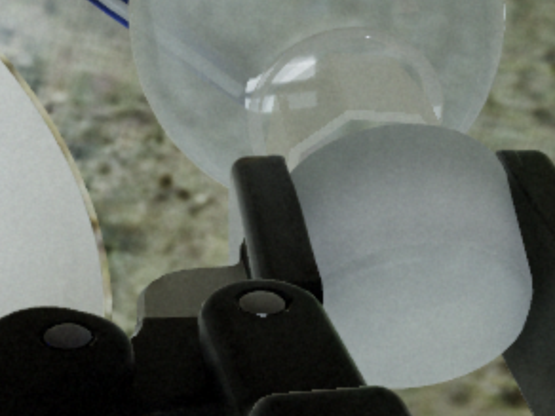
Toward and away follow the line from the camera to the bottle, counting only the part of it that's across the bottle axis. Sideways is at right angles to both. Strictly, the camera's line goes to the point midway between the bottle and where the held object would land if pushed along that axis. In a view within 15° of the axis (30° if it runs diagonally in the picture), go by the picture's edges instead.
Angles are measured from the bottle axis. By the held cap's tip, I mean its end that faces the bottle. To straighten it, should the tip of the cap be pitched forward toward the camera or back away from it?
The tip should be pitched back away from the camera.

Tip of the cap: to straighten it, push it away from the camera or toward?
Away

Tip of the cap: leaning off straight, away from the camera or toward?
Toward

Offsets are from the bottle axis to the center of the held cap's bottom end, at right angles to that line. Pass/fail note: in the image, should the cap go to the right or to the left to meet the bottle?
To the left

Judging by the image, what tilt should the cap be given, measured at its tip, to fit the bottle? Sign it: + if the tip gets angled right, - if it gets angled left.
-5°

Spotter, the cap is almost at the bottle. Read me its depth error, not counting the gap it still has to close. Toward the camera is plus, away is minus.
+2.9 mm

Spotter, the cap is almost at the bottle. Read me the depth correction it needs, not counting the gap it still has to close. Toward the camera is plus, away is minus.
-2.9 mm
